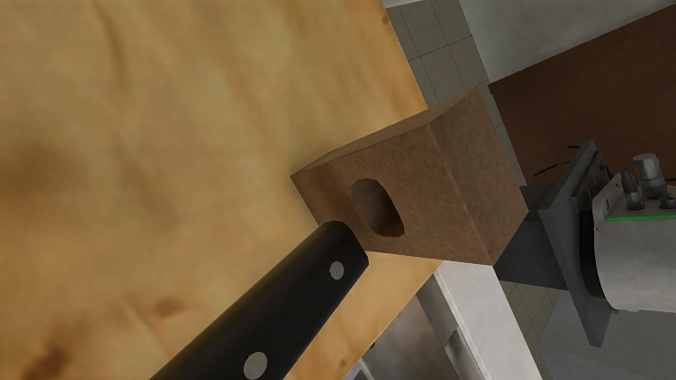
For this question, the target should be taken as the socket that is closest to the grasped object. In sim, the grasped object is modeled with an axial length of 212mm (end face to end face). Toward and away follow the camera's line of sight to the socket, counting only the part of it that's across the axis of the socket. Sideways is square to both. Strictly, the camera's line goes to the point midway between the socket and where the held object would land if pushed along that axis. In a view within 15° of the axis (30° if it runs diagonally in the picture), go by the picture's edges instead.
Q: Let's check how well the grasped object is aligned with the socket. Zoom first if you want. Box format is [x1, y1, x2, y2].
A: [150, 120, 410, 380]
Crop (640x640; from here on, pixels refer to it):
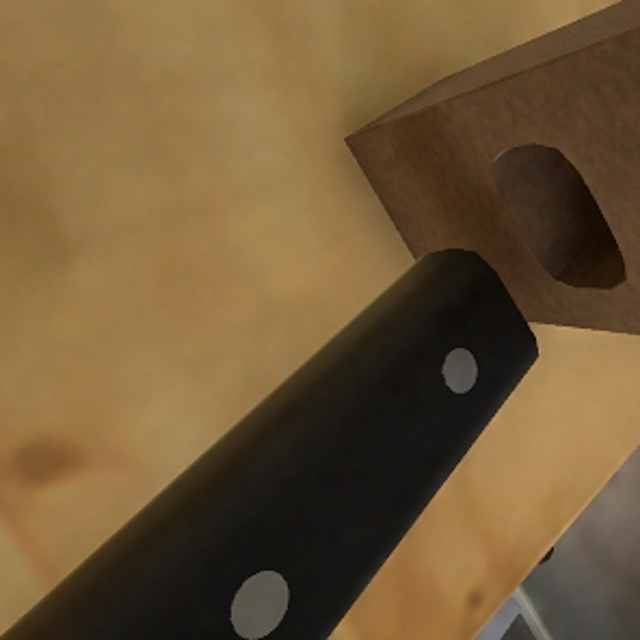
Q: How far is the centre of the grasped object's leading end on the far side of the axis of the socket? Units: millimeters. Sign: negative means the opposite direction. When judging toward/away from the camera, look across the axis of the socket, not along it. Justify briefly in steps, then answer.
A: Leading end at [476, 307], socket at [556, 219]
Gap along the axis ≈ 12.2 mm
Pushed straight in, it lands at [520, 268]
Its miss has a component of 59.7 px away from the camera
Scale that way ≈ 2.94 px/mm
Offset = 59.7 / 2.94 = 20.3 mm
=> 20.3
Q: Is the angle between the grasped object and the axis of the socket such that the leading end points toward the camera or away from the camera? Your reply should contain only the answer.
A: away
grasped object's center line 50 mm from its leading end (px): [273, 533]
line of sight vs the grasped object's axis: 53 deg
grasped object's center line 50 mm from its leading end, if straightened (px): [241, 514]
